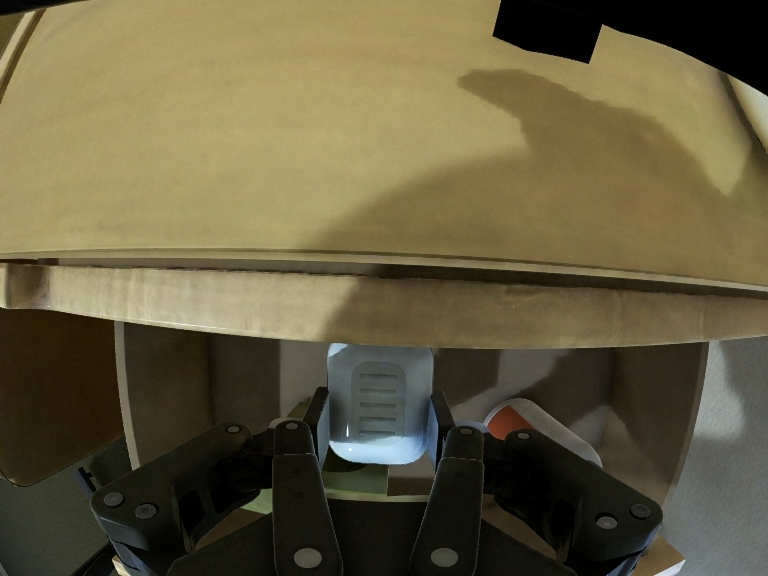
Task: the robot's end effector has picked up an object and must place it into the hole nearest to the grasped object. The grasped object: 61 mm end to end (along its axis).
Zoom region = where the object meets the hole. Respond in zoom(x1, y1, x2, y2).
zoom(130, 166, 540, 576)
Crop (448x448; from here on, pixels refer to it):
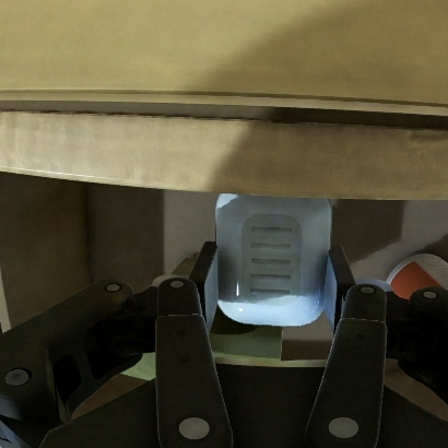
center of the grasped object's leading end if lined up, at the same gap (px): x=206, y=311
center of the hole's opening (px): x=206, y=318
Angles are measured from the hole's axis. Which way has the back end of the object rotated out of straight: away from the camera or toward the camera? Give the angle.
Away from the camera, 4°
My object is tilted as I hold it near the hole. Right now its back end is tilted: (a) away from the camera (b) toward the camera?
a
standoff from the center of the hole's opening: 4 mm
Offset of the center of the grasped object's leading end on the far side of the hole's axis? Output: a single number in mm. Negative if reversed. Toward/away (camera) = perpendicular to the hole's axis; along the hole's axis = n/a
-9
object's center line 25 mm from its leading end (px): x=272, y=268
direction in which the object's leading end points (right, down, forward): [-0.03, 1.00, -0.08]
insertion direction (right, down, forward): [-0.05, 1.00, -0.01]
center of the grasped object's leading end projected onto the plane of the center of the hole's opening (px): x=270, y=331
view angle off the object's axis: 65°
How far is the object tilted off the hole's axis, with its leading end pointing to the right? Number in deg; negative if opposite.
1
